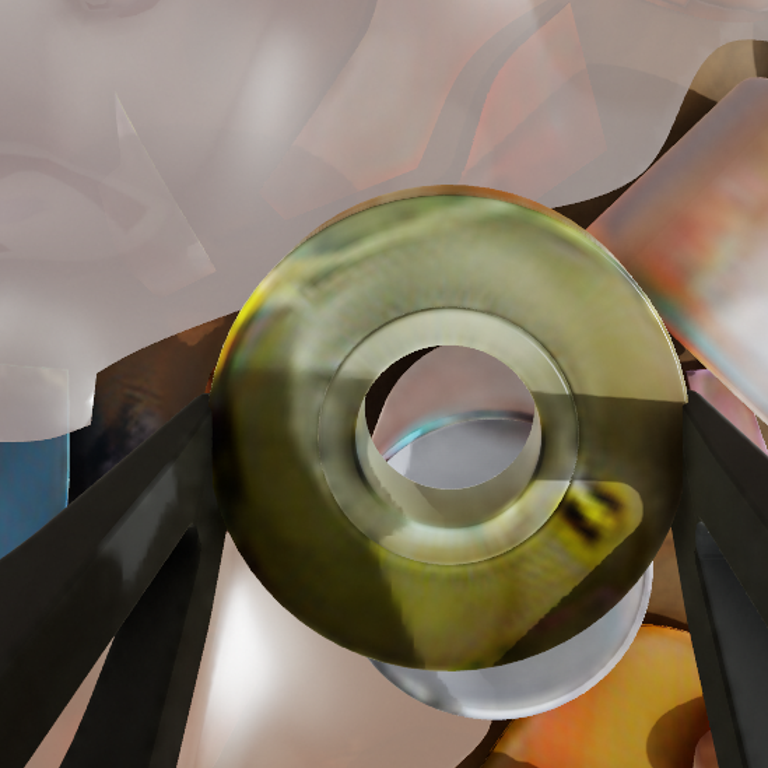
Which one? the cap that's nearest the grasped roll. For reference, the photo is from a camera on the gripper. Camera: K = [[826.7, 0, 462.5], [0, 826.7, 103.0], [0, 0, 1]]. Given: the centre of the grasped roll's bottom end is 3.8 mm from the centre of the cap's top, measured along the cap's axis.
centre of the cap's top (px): (494, 567)
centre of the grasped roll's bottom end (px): (449, 404)
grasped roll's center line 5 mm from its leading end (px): (449, 420)
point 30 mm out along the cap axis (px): (503, 750)
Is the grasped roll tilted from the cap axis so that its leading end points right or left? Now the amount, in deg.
0°
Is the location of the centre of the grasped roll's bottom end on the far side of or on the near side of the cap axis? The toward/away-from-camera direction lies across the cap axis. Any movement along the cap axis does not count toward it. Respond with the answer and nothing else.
near side
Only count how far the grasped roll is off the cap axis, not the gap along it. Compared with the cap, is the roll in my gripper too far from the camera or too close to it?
It's too close to the camera.
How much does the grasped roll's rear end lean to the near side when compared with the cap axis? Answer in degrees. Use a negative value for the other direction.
0
